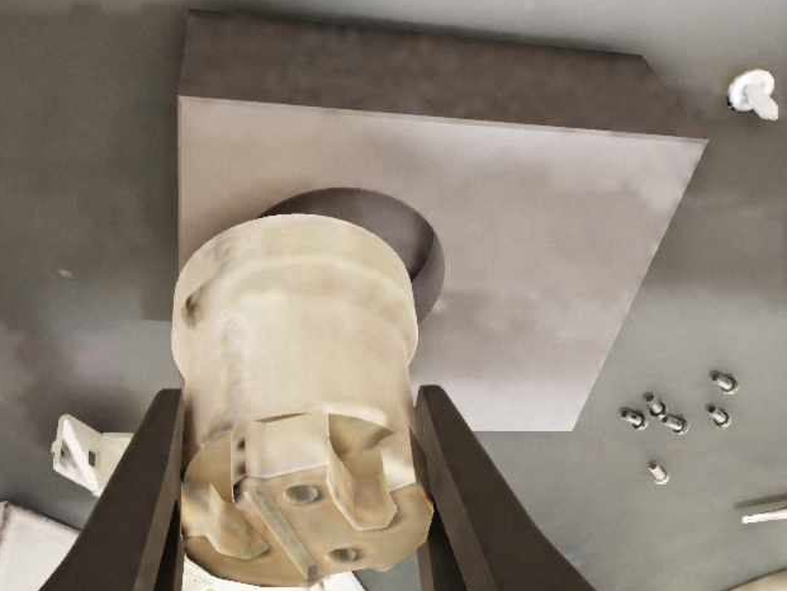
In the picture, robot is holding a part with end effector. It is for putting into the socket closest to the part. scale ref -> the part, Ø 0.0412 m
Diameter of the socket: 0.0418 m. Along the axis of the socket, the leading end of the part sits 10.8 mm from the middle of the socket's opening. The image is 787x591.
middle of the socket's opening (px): (337, 280)
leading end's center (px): (295, 301)
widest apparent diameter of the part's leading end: 237 px
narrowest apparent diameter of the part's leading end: 167 px
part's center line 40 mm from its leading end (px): (304, 507)
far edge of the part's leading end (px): (304, 376)
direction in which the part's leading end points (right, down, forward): [-0.11, -0.72, 0.69]
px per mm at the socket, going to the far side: 4.1
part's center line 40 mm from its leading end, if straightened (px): (307, 495)
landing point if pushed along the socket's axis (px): (292, 262)

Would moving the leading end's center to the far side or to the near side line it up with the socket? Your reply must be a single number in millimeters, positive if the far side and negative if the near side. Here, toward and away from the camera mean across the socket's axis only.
5.3

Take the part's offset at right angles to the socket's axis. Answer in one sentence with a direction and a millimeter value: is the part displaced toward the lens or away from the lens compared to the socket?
It is displaced 5.3 mm toward the lens.

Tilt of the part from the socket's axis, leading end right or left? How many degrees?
right, 1 degree

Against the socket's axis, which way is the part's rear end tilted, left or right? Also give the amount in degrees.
left, 1 degree

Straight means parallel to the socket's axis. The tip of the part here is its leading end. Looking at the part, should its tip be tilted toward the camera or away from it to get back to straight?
away

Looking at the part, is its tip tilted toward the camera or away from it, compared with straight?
toward
